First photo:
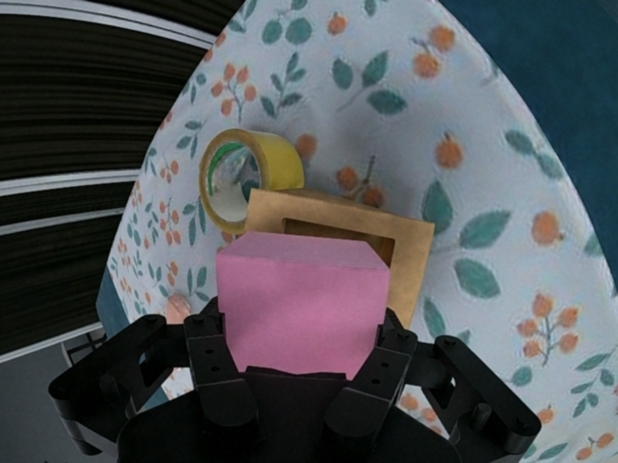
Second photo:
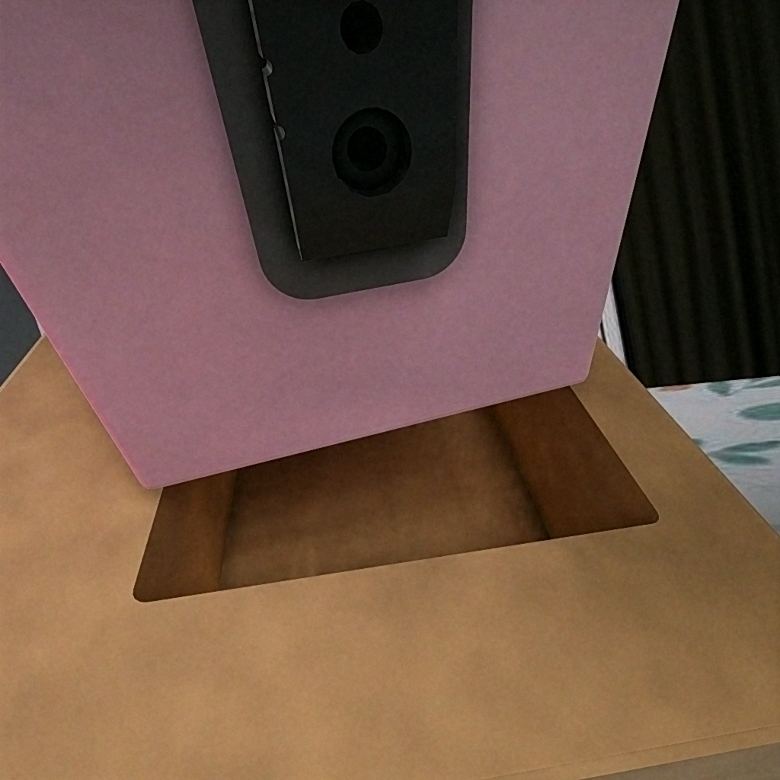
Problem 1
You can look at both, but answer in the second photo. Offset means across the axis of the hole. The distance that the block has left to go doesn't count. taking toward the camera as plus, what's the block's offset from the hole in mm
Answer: -15.6 mm
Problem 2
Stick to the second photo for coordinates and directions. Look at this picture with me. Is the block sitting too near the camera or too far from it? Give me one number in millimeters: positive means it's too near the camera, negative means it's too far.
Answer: -15.6 mm
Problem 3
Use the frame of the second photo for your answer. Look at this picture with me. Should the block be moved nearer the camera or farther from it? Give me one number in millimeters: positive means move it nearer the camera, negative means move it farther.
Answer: +15.6 mm
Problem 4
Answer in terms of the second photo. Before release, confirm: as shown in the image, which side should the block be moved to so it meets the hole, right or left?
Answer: Right
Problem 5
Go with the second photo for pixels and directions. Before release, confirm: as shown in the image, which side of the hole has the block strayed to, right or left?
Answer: Left
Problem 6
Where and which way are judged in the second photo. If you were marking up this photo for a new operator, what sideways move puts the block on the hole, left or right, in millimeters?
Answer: Right, 6.8 mm
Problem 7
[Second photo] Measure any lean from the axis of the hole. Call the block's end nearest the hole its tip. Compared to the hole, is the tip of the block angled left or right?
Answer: Right.
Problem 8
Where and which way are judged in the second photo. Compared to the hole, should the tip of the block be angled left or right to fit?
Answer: Left.
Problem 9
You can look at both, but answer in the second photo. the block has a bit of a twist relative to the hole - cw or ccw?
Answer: ccw
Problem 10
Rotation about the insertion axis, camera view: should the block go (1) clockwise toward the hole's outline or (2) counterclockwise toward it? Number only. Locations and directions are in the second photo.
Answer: 1
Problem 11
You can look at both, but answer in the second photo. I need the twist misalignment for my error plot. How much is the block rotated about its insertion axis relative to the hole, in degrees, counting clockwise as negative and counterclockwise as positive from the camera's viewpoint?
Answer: 6°
